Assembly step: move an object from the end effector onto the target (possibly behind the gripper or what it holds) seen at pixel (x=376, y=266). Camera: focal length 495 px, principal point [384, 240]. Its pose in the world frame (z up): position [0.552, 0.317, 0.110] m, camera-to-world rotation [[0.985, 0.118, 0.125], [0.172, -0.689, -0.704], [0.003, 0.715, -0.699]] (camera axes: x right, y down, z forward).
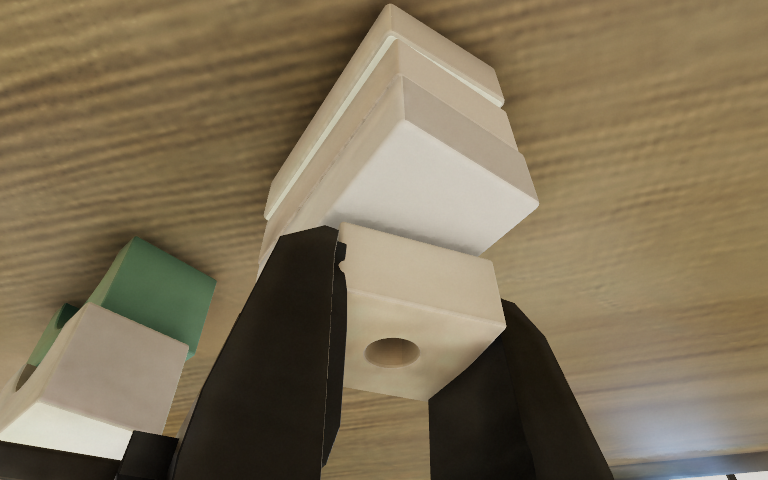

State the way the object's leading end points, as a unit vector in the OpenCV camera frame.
[-0.01, -0.71, 0.70]
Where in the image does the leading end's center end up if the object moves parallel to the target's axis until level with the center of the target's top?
[390, 279]
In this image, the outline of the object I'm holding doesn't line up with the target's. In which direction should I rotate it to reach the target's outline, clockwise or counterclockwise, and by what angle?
Clockwise, 14°.
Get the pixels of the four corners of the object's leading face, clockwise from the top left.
[340, 219], [493, 259], [429, 340], [300, 313]
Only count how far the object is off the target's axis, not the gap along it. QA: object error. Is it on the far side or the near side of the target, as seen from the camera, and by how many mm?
Far side, 4 mm
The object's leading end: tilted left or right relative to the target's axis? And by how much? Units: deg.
0 deg
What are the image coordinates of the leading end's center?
[391, 288]
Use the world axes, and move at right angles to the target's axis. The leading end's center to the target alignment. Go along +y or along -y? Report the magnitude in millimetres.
+y, 3 mm
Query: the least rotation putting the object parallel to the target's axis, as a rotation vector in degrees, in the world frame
[0, 0, 0]
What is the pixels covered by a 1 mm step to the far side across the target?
3.3
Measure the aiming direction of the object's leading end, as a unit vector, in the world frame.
[-0.01, -0.01, -1.00]
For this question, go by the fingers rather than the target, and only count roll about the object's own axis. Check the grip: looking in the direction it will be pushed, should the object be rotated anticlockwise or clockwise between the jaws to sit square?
It should be rotated clockwise between the jaws.
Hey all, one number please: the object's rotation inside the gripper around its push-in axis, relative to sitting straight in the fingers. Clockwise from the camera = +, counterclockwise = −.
-7°
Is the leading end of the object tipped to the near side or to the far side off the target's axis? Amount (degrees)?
0 deg
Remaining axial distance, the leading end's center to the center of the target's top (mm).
2 mm
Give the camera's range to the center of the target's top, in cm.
9.8 cm
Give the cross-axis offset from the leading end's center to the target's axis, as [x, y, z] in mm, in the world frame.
[-3.6, 3.2, 0.0]
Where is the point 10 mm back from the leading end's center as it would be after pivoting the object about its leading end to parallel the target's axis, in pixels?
[391, 330]
